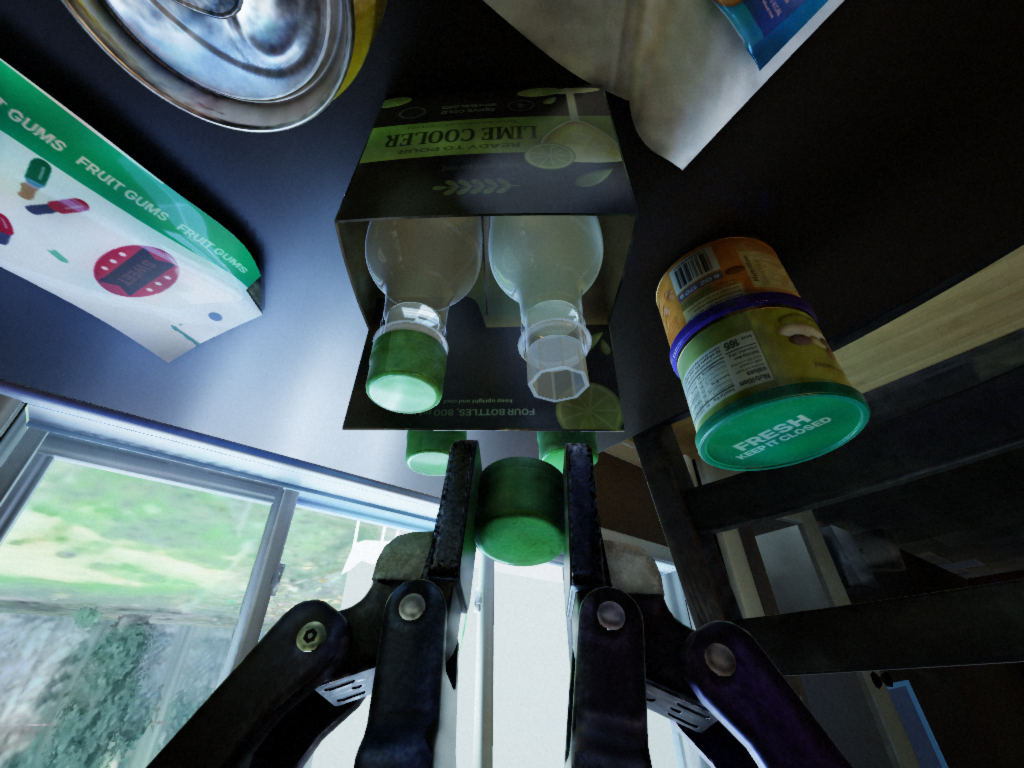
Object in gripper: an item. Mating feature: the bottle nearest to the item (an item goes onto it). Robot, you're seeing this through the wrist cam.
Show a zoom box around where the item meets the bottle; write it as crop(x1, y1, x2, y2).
crop(420, 300, 740, 620)
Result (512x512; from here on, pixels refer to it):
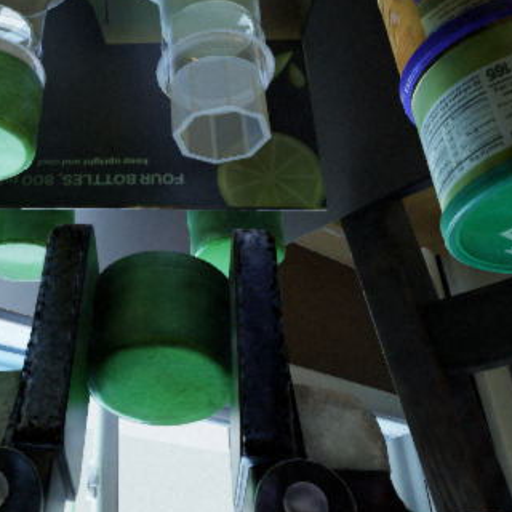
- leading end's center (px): (163, 300)
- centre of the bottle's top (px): (221, 135)
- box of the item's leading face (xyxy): [92, 249, 236, 345]
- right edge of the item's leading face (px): (236, 299)
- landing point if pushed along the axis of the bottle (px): (157, 134)

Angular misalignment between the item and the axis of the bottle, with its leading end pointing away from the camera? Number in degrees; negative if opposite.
17

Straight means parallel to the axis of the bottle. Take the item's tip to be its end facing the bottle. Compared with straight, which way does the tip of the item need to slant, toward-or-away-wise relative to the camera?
Toward the camera

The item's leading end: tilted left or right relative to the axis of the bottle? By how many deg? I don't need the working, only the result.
3° right

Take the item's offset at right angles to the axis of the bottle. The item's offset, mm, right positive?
-13 mm

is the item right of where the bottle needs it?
no

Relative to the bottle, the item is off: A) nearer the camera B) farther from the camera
A

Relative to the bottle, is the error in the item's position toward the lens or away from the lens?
Toward the lens
